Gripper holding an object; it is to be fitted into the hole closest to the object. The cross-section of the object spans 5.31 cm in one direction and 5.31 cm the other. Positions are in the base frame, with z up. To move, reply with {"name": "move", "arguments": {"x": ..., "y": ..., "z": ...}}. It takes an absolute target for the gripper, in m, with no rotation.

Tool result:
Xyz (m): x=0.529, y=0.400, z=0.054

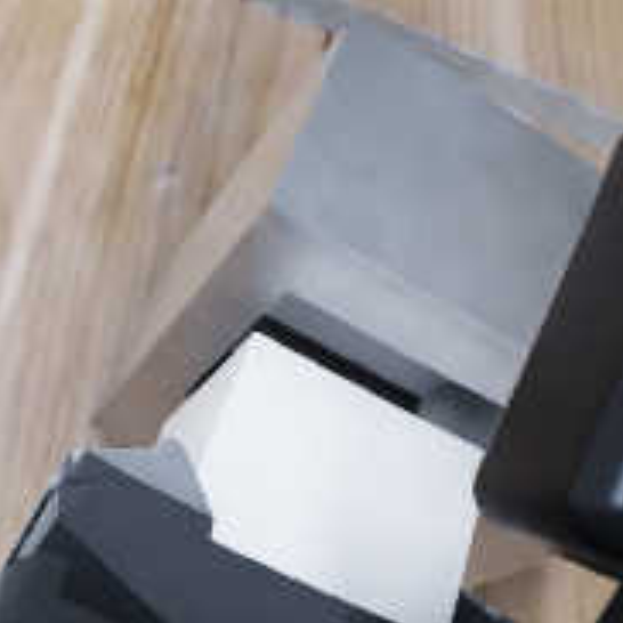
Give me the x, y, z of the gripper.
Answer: x=0.529, y=0.400, z=0.054
